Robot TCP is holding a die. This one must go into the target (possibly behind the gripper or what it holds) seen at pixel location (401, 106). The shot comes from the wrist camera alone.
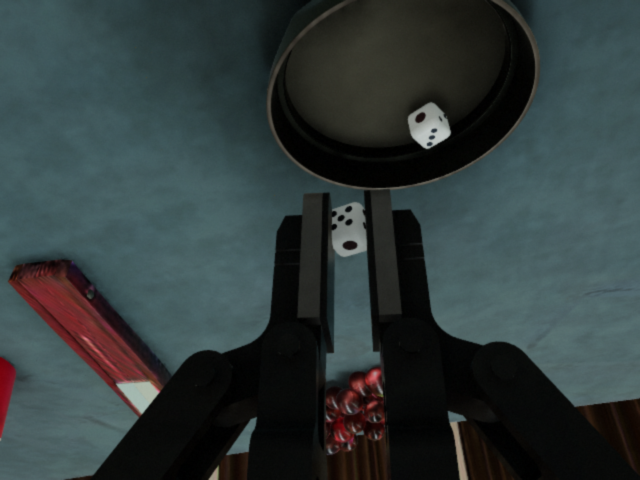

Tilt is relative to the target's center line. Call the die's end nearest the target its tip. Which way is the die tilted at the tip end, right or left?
Right
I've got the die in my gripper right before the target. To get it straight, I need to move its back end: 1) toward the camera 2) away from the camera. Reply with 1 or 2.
2
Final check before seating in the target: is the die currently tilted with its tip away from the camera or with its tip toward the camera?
It is tilted with its tip 5.7° away from the camera.
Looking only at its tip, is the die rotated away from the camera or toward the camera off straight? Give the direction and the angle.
Away from the camera, 5.7°
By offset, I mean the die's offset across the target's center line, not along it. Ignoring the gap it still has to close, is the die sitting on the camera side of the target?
No
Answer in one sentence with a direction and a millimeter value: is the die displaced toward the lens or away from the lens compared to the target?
It is displaced 4 mm away from the lens.
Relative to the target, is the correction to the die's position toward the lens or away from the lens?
Toward the lens
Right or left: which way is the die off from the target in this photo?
It's off to the left.
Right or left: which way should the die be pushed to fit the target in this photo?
It should be pushed to the right.
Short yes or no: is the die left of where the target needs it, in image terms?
Yes
